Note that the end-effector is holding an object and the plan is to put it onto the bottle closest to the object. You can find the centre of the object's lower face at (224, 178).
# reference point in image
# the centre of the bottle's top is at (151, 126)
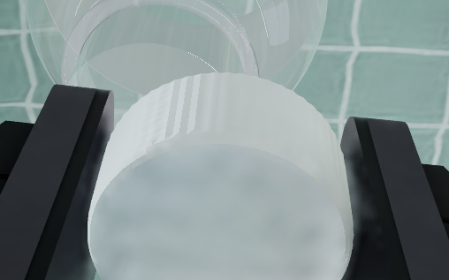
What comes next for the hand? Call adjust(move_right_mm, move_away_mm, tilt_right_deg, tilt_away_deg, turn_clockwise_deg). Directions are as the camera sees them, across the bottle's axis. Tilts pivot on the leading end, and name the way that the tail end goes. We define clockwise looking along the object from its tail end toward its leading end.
adjust(-10.6, 2.6, 0, 0, 0)
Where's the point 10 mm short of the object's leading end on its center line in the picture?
(221, 228)
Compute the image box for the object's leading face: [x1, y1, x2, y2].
[103, 70, 344, 269]
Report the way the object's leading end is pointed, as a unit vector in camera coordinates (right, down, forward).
[0.00, -0.53, 0.85]
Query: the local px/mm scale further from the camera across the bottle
5.9
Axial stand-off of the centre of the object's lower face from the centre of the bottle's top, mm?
14.3 mm
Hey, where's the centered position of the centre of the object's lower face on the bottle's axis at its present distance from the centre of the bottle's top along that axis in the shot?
(139, 184)
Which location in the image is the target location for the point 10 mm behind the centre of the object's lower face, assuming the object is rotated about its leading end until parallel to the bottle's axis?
(222, 228)
